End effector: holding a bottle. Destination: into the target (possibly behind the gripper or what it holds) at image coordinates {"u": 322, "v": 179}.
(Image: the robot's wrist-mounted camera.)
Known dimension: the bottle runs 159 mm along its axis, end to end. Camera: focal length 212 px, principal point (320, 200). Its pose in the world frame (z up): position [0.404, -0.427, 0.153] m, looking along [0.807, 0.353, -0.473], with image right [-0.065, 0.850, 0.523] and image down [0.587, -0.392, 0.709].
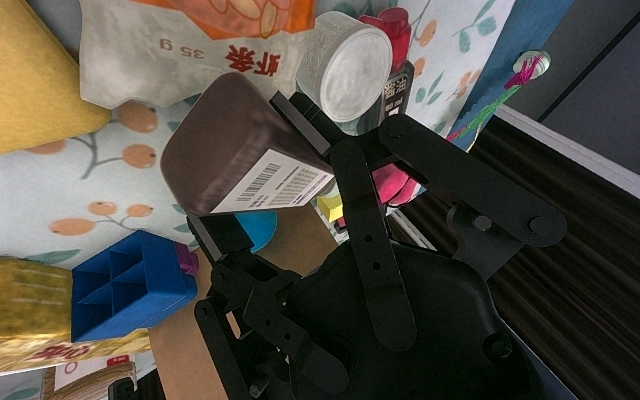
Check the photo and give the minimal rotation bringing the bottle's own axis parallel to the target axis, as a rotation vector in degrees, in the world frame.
[12, -11, 9]

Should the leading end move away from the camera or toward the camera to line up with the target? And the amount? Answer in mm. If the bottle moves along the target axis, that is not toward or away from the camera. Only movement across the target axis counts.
away, 3 mm

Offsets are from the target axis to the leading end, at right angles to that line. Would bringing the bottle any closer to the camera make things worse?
Yes

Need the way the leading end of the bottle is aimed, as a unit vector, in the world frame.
[0.75, 0.59, -0.28]

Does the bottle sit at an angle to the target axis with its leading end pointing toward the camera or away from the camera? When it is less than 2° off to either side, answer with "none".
away

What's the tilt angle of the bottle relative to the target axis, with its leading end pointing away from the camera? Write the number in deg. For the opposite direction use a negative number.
19
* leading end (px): (320, 178)
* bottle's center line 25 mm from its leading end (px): (312, 176)
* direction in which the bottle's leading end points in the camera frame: [0.31, 0.01, 0.95]
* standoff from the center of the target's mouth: 9 mm
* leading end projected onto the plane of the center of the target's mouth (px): (324, 180)
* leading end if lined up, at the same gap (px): (318, 178)
